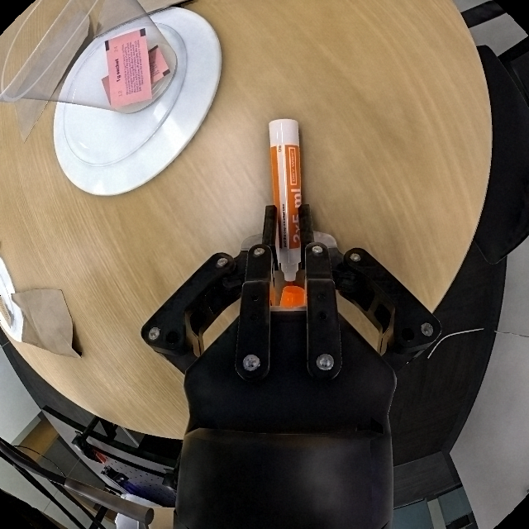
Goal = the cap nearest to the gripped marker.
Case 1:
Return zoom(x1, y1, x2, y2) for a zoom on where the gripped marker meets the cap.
zoom(250, 210, 350, 310)
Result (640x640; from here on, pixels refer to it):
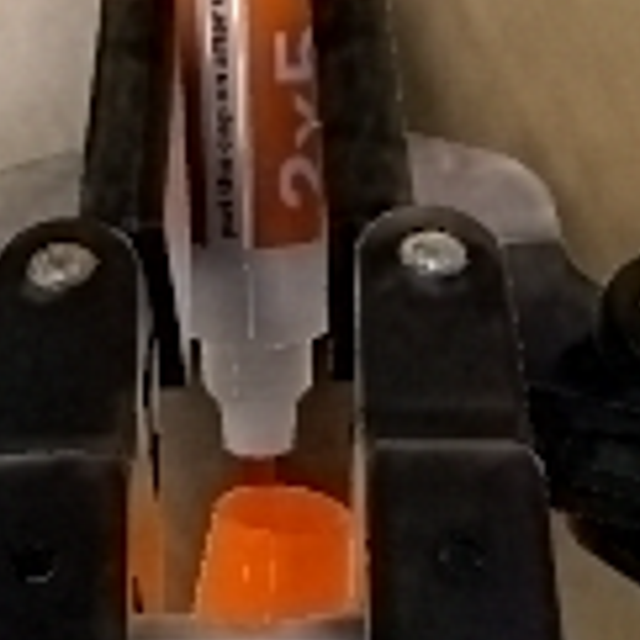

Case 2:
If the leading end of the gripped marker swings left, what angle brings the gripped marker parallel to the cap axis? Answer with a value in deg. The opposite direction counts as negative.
6.3

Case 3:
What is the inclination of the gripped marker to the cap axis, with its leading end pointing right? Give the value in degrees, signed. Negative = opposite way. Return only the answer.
6.3
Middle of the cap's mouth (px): (284, 510)
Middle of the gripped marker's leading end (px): (259, 493)
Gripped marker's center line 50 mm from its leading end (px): (246, 30)
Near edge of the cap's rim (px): (282, 533)
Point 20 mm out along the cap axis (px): (302, 335)
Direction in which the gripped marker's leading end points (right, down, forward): [0.05, 0.96, 0.29]
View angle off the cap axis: 67.5°
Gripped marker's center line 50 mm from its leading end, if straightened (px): (301, 31)
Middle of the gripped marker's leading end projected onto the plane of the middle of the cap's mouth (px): (258, 507)
